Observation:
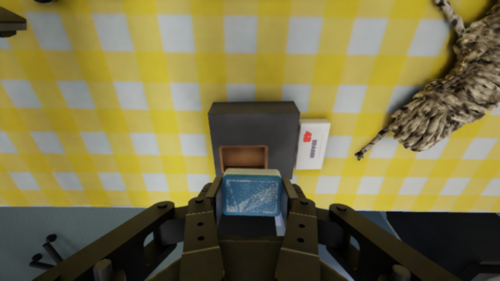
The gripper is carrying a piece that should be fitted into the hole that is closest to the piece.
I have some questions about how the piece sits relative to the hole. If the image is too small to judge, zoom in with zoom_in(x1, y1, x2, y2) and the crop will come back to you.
zoom_in(190, 90, 320, 220)
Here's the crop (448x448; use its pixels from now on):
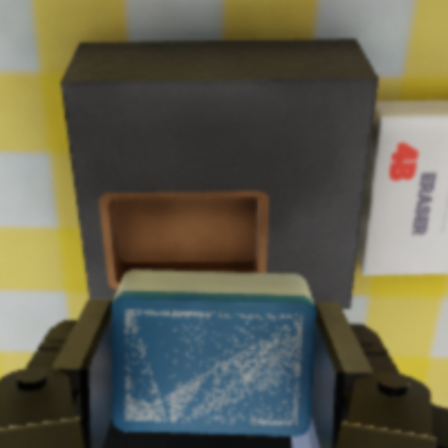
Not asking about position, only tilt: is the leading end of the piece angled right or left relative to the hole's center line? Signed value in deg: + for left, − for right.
-1.1
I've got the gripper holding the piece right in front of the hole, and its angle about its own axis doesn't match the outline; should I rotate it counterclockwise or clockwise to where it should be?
Rotate it 1.9° counterclockwise.
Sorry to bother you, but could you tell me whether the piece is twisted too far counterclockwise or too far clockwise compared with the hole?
Clockwise
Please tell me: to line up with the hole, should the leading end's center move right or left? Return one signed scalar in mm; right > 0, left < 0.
-7.7
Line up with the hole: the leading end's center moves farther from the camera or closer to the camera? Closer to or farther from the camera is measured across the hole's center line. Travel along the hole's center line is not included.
farther
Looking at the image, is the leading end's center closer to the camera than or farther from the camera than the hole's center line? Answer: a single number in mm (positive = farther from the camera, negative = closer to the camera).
-4.5
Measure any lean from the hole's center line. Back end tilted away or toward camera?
toward
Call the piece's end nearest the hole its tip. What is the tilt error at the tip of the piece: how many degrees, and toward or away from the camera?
18.7° away from the camera
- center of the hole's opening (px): [185, 242]
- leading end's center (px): [212, 330]
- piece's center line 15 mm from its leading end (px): [212, 359]
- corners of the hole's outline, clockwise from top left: [107, 198], [260, 196], [258, 284], [116, 285]
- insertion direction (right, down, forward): [0.00, -0.50, 0.86]
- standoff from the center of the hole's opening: 40.9 mm
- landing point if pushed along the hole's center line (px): [212, 231]
